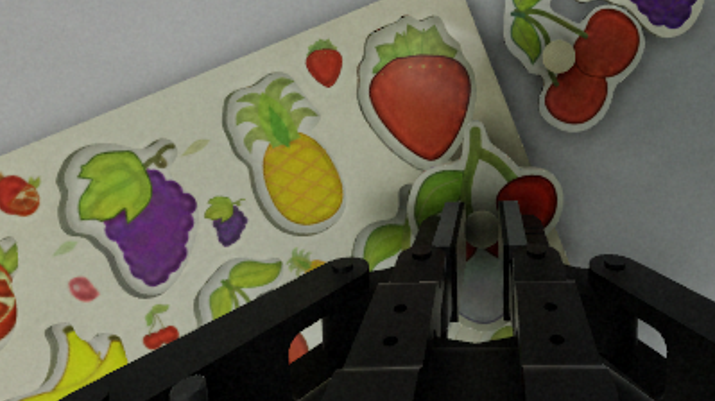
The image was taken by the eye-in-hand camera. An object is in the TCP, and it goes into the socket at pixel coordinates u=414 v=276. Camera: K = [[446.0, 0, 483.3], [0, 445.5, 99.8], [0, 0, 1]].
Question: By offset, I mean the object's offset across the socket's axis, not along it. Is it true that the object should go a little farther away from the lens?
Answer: Yes

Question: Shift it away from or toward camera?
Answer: Away

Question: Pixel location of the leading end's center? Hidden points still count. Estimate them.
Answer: (478, 226)

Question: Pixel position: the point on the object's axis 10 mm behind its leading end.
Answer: (477, 236)

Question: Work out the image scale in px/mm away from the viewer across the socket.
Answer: 2.3

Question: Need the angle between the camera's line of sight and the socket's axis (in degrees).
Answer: 27.6

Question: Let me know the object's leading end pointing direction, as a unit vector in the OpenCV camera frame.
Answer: [0.01, -0.07, 1.00]

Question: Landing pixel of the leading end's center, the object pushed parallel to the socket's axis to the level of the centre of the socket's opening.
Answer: (480, 207)
